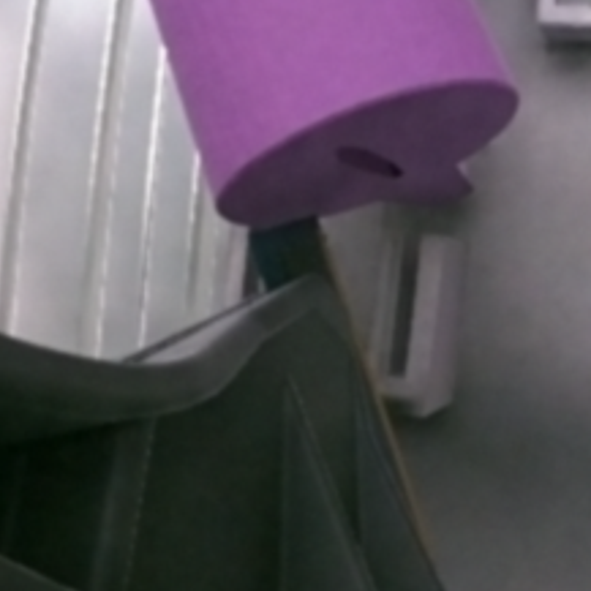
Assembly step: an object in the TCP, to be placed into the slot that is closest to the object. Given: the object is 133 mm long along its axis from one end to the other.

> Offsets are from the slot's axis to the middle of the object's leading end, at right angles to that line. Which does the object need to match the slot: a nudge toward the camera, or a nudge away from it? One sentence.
It needs a nudge toward the camera.
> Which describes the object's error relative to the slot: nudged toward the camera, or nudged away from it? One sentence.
It's nudged away from the camera.
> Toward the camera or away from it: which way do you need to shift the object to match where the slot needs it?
Toward
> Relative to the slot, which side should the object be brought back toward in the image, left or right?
Right
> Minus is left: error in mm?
-18 mm
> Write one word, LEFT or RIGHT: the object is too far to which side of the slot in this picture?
LEFT
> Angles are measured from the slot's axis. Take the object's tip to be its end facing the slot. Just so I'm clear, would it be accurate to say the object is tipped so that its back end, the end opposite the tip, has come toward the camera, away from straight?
No
